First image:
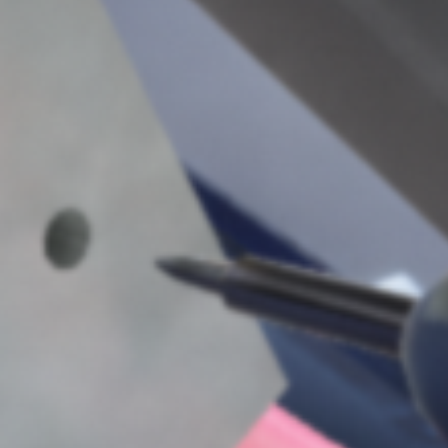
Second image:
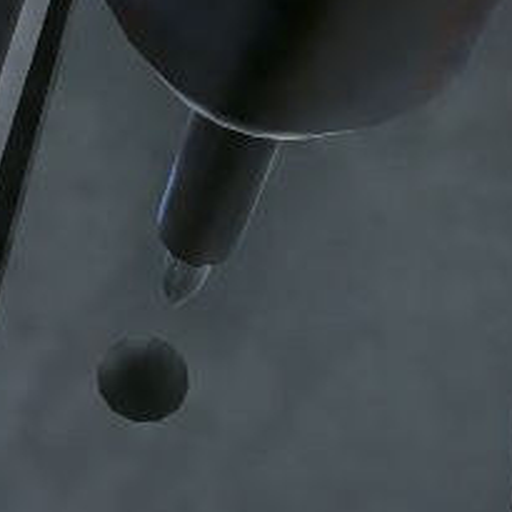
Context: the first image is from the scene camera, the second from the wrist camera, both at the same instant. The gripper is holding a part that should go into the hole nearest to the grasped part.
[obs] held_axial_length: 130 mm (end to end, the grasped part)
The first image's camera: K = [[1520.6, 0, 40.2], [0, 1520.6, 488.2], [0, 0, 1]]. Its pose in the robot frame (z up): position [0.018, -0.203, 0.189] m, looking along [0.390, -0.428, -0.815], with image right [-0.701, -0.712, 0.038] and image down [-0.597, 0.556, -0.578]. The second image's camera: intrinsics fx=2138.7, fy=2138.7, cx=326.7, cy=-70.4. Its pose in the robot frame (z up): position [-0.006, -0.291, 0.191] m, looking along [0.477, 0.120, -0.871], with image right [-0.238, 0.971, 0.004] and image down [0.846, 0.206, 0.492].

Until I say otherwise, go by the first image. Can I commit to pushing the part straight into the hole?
Yes. It's lined up and straight, so slide it straight in.
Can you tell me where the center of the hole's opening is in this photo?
[67, 239]
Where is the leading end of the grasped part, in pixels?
[157, 262]
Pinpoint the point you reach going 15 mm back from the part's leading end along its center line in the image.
[286, 295]
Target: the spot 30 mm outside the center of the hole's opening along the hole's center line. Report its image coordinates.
[309, 299]
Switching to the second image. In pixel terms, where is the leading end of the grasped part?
[174, 300]
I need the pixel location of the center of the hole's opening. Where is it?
[143, 378]
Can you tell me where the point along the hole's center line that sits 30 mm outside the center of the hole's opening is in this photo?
[224, 169]
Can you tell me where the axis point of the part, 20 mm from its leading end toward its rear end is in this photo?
[230, 141]
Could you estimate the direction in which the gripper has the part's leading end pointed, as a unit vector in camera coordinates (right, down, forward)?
[-0.21, 0.56, 0.80]
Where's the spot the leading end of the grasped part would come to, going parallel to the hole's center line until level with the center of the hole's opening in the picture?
[144, 377]
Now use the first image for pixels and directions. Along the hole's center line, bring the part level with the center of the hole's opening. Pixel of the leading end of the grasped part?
[67, 240]
